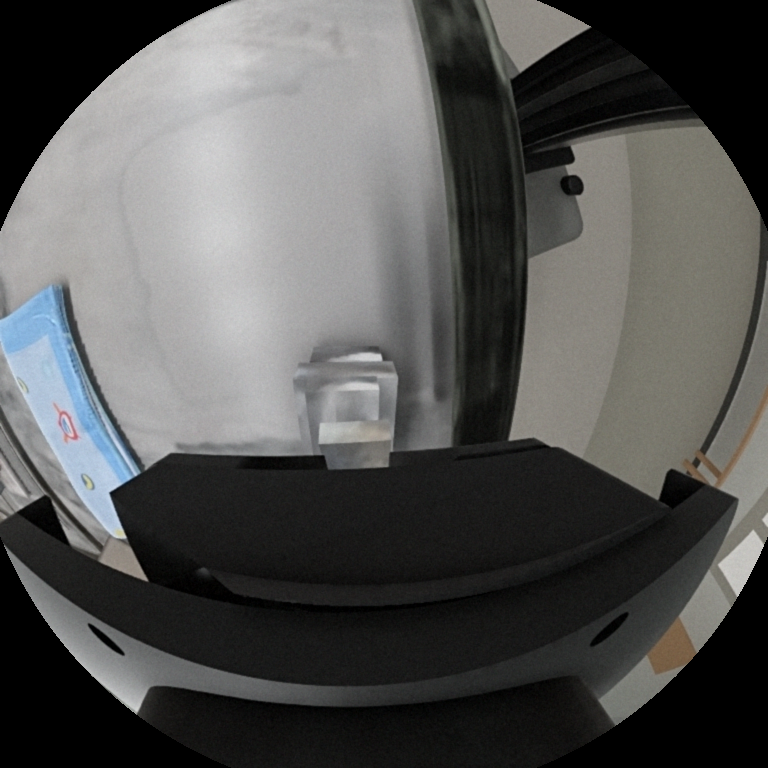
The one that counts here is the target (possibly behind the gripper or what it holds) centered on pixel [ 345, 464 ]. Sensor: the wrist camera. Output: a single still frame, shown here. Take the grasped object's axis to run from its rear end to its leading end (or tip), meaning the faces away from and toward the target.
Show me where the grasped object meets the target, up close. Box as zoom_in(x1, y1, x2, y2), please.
zoom_in(110, 210, 490, 590)
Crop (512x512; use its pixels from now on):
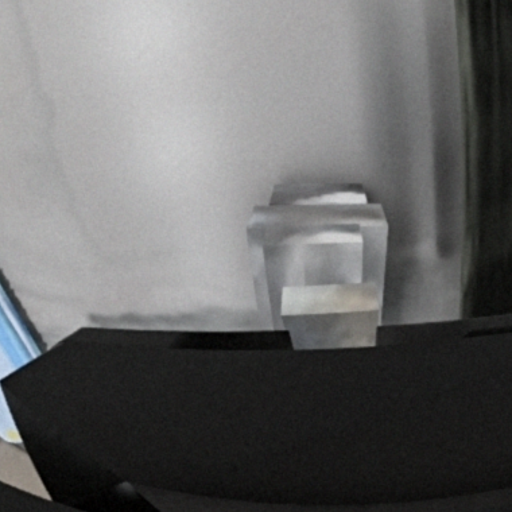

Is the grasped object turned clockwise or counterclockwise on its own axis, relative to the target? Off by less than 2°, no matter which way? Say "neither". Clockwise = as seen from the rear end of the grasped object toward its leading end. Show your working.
Across its leading end, its midline runs from (294, 330) to (374, 325)
Matched to the target, that would run from (294, 328) to (374, 326)
So it's rolled about 3° counterclockwise
Answer: Counterclockwise

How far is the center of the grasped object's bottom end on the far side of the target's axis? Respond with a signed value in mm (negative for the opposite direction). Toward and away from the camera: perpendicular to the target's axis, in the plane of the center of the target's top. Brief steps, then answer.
Leading end at (334, 328), target at (317, 343)
Gap along the axis ≈ 7.1 mm
Pushed straight on, it lands at (333, 313)
Its miss has a component of 29.4 px closer to the camera
Scale that way ≈ 2.19 px/mm
Offset = 29.4 / 2.19 = 13.4 mm
Answer: -13.4

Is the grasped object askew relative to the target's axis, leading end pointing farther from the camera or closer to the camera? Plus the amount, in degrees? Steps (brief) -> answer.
Leading end at (334, 328)
10 mm back along its center line: (335, 356)
If it were straight, that would be at (335, 351)
The difference has a component of 5.9 px farther from the camera
At about 2.33 px/mm, that's 5.9 / 2.33 = 2.5 mm
Its rear end leans asin(2.5 / 10) = 14° that way, so its leading end points closer to the camera
Answer: 14° closer
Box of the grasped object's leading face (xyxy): [282, 281, 375, 361]
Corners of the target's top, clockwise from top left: (261, 243), (363, 241), (358, 407), (287, 409)
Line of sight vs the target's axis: 45°
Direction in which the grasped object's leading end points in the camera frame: [-0.09, -0.69, 0.72]
